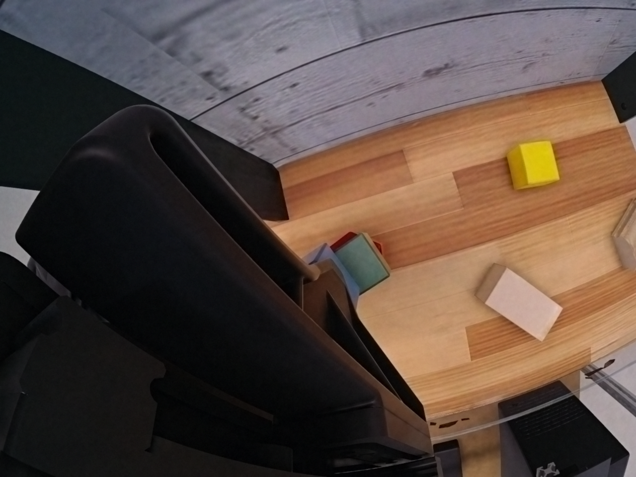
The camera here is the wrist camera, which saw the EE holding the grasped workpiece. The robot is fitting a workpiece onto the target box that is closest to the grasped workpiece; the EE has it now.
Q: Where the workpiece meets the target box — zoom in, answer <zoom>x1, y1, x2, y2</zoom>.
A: <zoom>230, 190, 450, 410</zoom>
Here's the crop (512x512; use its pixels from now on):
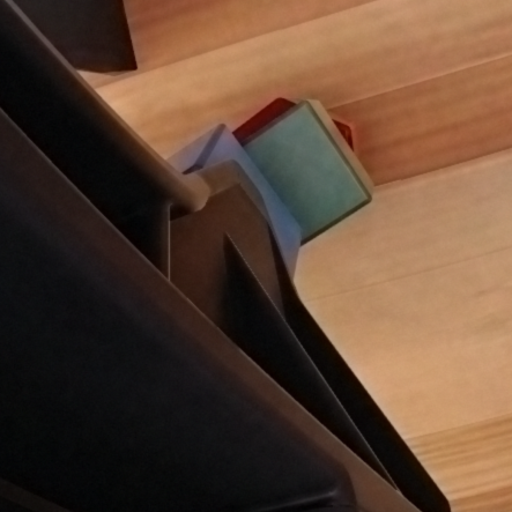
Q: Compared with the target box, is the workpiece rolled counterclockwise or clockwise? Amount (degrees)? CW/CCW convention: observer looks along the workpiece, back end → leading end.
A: 1 degree clockwise
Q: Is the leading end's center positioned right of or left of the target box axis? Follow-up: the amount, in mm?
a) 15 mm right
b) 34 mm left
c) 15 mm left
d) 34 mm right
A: c
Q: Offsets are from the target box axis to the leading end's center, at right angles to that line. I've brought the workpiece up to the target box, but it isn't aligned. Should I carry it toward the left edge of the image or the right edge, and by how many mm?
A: The right edge, 15 mm
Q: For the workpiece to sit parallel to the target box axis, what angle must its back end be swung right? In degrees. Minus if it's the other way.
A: -3
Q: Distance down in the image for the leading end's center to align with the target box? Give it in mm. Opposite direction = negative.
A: -5
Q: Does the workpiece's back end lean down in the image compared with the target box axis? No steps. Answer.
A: Yes
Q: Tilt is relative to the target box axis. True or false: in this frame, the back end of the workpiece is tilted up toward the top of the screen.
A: False
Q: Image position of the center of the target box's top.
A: (288, 183)
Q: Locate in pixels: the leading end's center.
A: (213, 209)
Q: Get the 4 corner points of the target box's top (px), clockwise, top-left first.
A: (204, 165), (305, 96), (374, 200), (270, 266)
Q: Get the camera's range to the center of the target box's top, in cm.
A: 16.8 cm
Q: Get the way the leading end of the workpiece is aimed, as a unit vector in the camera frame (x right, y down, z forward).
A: [0.19, -0.27, 0.94]
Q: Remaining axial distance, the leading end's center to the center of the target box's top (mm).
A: Hard to tell from nearly end-on: roughly 4 to 22 mm. A look from the side would settle it.
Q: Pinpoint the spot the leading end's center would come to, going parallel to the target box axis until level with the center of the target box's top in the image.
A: (225, 201)
